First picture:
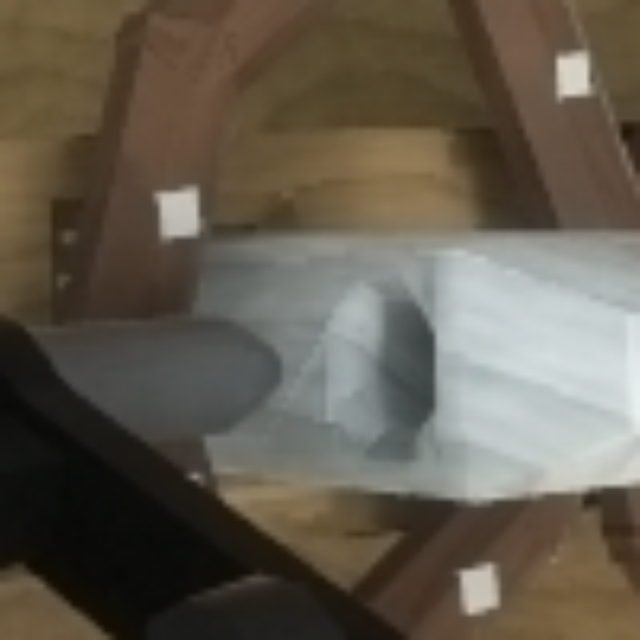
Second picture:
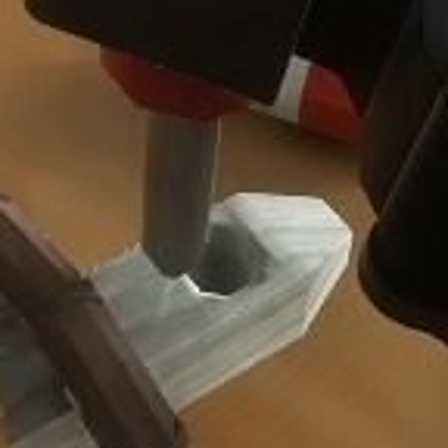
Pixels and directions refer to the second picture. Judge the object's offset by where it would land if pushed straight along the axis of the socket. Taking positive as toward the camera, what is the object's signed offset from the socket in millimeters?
+3.3 mm
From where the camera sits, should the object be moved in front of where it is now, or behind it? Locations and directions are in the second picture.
behind
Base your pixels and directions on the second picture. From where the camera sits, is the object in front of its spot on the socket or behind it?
in front
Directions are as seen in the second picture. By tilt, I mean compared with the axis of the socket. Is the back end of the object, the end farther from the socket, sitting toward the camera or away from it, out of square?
Away from it
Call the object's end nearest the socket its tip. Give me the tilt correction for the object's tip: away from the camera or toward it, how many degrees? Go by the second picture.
Away from the camera, 3°
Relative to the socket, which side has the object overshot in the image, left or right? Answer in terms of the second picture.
Left
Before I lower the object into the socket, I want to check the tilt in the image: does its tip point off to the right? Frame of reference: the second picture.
No
